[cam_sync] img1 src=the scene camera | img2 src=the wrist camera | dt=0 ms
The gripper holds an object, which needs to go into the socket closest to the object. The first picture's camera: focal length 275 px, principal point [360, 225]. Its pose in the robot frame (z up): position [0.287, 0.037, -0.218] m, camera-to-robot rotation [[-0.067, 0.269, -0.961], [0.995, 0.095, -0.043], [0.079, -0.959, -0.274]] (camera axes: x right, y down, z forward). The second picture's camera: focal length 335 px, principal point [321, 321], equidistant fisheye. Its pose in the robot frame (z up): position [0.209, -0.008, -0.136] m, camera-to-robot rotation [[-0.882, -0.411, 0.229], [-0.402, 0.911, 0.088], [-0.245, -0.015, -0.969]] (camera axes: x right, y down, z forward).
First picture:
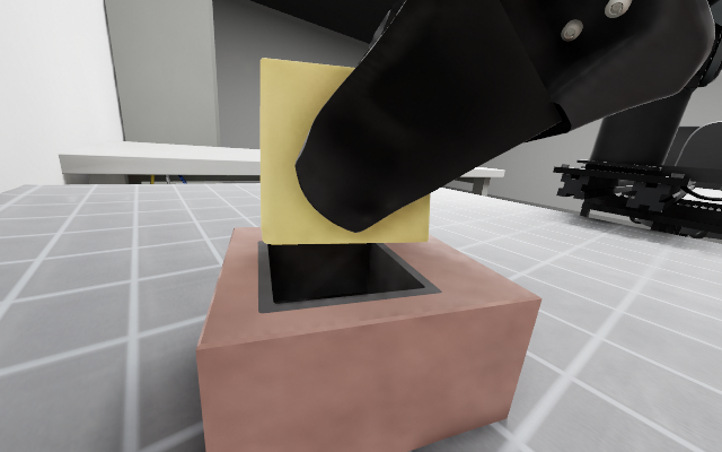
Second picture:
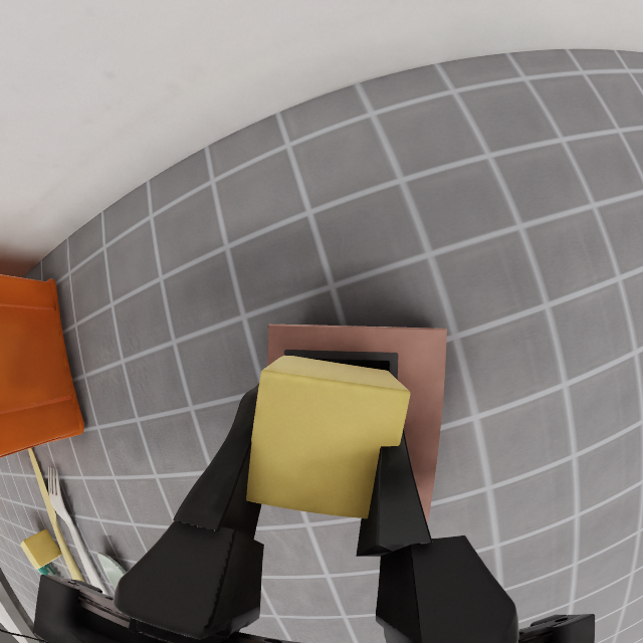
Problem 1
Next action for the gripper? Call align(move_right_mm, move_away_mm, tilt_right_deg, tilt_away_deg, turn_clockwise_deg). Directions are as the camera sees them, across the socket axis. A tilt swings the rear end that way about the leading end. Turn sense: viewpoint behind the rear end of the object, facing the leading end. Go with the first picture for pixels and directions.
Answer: align(-0.1, 1.6, 3, -11, -8)
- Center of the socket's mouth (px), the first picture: [336, 262]
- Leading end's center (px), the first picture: [338, 234]
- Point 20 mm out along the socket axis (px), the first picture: [340, 191]
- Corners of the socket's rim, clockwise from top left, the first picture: [267, 243], [372, 239], [426, 287], [271, 304]
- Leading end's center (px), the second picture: [327, 413]
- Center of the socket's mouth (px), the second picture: [337, 408]
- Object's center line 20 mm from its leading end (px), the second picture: [325, 432]
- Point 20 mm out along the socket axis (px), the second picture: [323, 424]
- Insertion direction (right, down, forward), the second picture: [0.24, 0.01, 0.97]
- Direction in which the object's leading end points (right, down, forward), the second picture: [0.05, 0.01, 1.00]
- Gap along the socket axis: 8.9 mm
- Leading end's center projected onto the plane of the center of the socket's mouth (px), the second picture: [333, 407]
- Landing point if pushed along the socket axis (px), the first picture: [337, 265]
